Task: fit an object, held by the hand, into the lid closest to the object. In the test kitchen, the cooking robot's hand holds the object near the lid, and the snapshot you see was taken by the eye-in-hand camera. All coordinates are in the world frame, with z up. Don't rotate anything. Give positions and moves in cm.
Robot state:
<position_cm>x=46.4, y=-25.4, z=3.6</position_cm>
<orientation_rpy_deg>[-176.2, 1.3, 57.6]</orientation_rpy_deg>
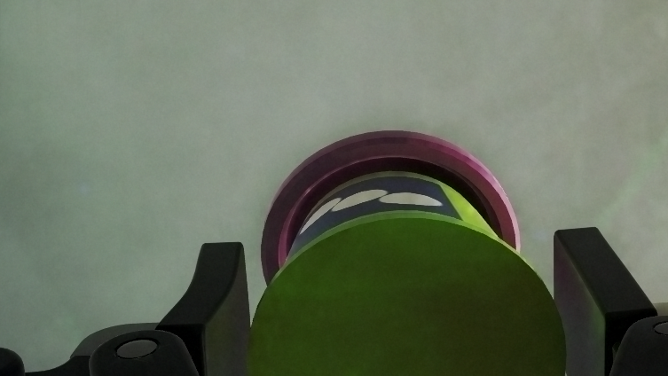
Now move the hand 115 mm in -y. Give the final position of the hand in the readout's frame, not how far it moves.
x=46.4, y=-36.9, z=3.6
